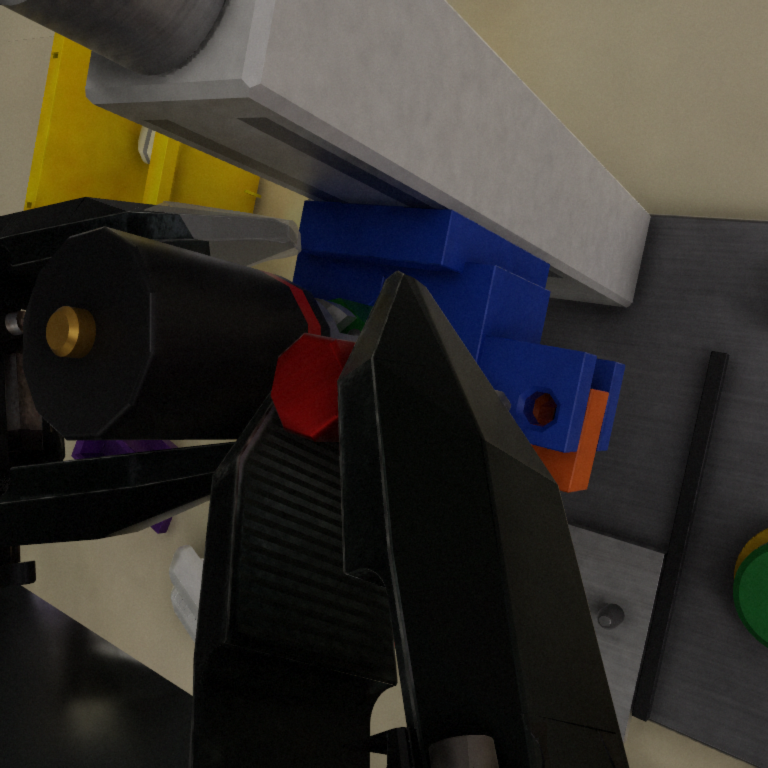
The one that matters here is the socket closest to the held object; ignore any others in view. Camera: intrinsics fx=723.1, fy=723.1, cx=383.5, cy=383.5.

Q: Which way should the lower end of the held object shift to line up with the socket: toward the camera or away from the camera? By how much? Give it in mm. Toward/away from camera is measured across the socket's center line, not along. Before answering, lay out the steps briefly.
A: Leading end at (506, 405), socket at (537, 408)
Gap along the axis ≈ 7.4 mm
Pushed straight in, it lands at (519, 406)
Its miss has a component of 18.4 px away from the camera
Scale that way ≈ 4.27 px/mm
Offset = 18.4 / 4.27 = 4.3 mm
Answer: toward, 4.3 mm
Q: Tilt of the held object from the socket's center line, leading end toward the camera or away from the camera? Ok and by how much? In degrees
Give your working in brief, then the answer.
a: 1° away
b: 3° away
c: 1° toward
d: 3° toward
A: Leading end at (506, 405)
50 mm back along its center line: (360, 391)
If it were straight, that would be at (374, 393)
The difference has a component of 14.2 px away from the camera
At about 5.19 px/mm, that's 14.2 / 5.19 = 2.7 mm
Its tail end leans asin(2.7 / 50) = 3° that way, so its leading end points toward the camera
Answer: d
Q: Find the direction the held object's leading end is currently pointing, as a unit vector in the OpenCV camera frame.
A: [0.60, 0.07, 0.80]
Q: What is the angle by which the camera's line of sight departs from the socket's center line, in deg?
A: 22°
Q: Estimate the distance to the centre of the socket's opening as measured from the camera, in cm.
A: 16.2 cm
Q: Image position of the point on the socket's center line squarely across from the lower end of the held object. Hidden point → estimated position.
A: (524, 407)
